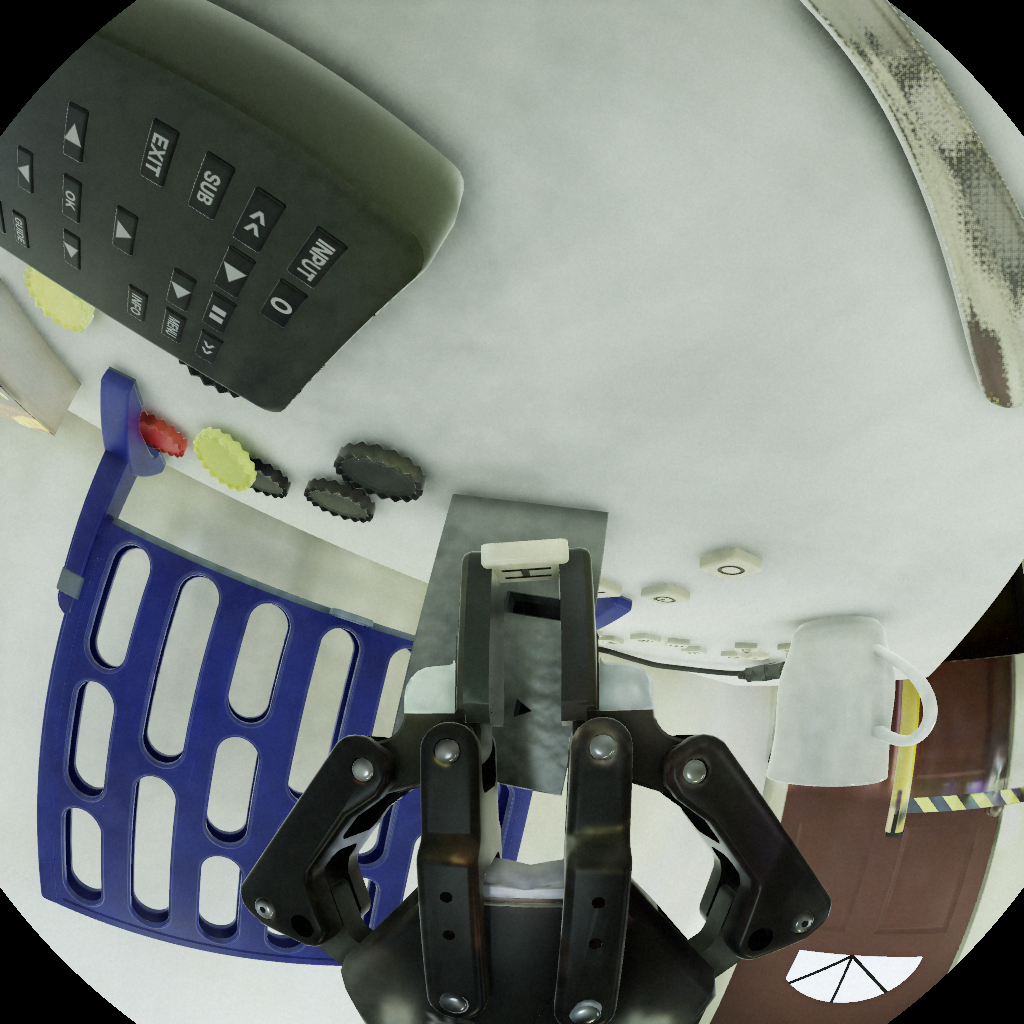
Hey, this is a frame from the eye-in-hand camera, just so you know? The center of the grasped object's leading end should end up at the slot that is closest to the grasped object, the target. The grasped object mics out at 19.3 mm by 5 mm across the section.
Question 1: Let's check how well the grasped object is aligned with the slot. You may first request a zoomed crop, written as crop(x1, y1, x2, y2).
crop(470, 490, 610, 630)
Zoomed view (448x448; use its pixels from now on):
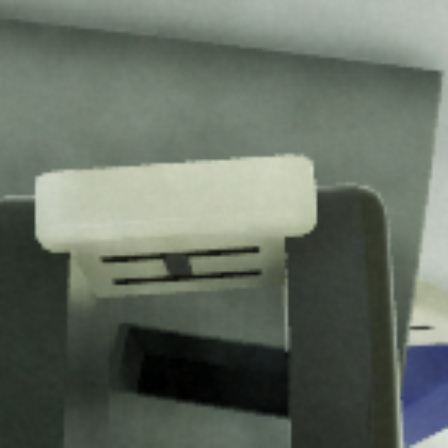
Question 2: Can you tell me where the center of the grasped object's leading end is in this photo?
[190, 264]
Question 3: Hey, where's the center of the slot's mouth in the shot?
[225, 373]
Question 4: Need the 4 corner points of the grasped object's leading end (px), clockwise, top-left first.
[70, 242], [306, 226], [311, 286], [72, 301]
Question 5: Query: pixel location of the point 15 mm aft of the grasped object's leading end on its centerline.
[177, 214]
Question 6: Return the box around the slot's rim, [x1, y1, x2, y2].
[115, 326, 335, 421]
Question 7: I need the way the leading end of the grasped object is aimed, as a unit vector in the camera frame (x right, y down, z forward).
[0.10, 0.37, 0.93]
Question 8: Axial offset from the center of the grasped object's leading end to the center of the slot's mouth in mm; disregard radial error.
Hard to tell from nearly end-on: roughly 23 to 38 mm. A side view would settle it.
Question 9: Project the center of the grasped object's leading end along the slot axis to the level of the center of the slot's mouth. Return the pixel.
[218, 343]
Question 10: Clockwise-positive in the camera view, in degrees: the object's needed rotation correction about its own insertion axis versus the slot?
13.4°
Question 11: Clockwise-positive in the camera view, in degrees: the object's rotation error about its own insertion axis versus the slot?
-13.4°
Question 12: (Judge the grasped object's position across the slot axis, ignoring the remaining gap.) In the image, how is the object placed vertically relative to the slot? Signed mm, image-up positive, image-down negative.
+3.1 mm
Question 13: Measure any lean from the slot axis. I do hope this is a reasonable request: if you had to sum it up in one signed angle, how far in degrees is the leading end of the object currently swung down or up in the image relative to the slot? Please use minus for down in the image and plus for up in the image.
+3.5°
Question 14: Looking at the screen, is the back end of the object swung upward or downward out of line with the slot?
downward
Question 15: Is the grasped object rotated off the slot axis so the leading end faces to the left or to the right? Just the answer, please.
Left
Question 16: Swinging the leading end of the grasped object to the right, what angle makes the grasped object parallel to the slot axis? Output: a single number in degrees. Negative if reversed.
2.5
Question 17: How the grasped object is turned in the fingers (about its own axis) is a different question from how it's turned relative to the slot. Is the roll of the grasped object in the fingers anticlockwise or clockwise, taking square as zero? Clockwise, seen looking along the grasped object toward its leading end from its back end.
Anticlockwise
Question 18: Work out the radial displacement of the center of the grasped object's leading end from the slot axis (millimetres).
3.2 mm
